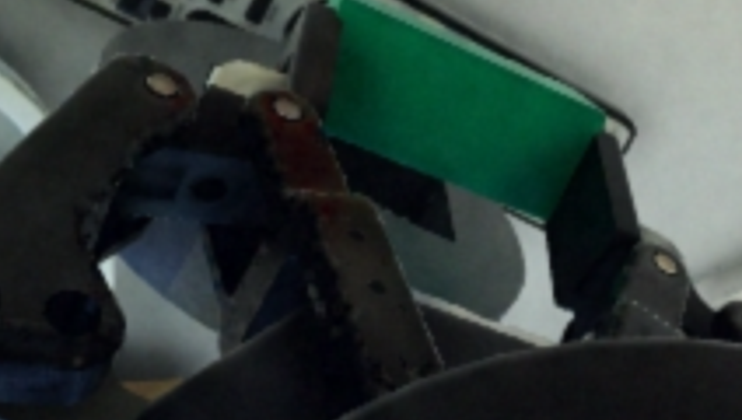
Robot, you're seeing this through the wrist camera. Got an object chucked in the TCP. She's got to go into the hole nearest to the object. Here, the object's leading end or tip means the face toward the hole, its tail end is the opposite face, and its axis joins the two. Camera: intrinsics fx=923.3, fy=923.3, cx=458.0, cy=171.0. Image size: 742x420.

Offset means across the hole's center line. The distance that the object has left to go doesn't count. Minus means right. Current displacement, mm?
-16.7 mm
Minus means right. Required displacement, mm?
16.7 mm
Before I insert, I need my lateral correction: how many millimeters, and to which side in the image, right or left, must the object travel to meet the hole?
16.7 mm, left
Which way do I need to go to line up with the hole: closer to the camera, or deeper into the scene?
Deeper into the scene.
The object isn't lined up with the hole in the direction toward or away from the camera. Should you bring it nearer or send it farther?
Farther
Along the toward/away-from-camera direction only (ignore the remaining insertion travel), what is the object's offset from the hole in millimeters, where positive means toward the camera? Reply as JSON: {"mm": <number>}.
{"mm": 7.7}
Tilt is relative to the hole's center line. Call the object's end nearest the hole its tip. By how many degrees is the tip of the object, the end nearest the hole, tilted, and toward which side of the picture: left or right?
8° to the right
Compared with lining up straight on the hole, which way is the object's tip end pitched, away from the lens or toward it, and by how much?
Toward the lens, 9°
